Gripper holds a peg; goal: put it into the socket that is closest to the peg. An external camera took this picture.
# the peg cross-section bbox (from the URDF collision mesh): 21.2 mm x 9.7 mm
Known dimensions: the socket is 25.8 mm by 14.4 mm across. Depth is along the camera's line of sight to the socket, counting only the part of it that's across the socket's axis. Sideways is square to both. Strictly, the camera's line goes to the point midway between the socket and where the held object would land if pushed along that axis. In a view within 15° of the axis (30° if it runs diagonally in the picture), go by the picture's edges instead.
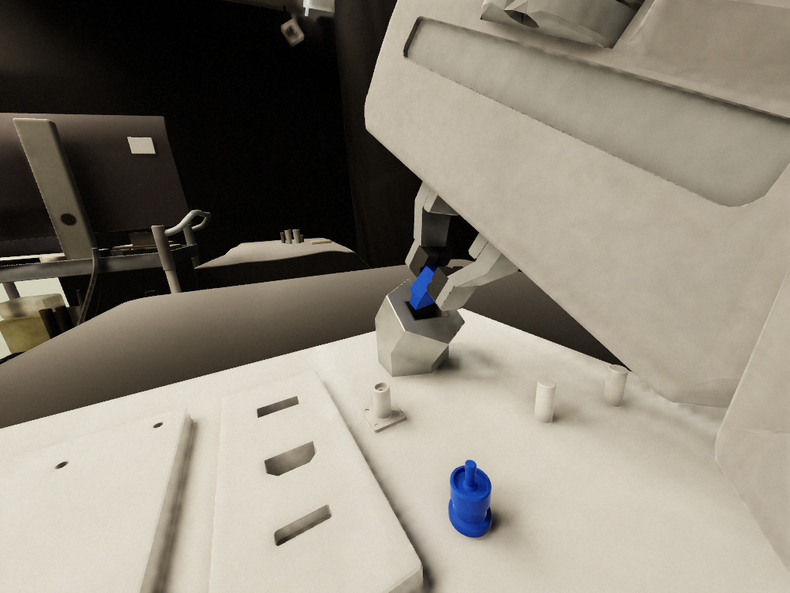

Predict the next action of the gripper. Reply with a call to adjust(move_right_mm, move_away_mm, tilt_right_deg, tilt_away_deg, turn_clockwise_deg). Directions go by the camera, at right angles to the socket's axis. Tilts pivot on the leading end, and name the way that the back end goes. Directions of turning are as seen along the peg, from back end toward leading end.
adjust(3.7, 5.0, 7, 3, 10)

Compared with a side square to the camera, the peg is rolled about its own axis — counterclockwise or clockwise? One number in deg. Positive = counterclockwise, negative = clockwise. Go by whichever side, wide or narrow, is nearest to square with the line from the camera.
-34.7

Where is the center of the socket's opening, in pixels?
[427, 308]

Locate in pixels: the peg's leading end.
[424, 301]

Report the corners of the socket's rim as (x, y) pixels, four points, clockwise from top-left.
[404, 301], [437, 298], [448, 315], [415, 320]

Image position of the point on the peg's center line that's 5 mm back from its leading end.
[426, 295]

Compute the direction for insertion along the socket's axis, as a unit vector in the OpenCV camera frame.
[-0.35, 0.67, 0.65]

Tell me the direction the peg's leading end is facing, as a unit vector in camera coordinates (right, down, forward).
[-0.23, 0.70, 0.68]

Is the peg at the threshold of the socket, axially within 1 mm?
no

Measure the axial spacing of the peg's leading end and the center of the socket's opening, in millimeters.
7.6 mm

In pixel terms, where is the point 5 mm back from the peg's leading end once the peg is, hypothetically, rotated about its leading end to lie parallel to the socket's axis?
[427, 295]

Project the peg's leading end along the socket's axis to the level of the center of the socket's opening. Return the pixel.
[419, 310]
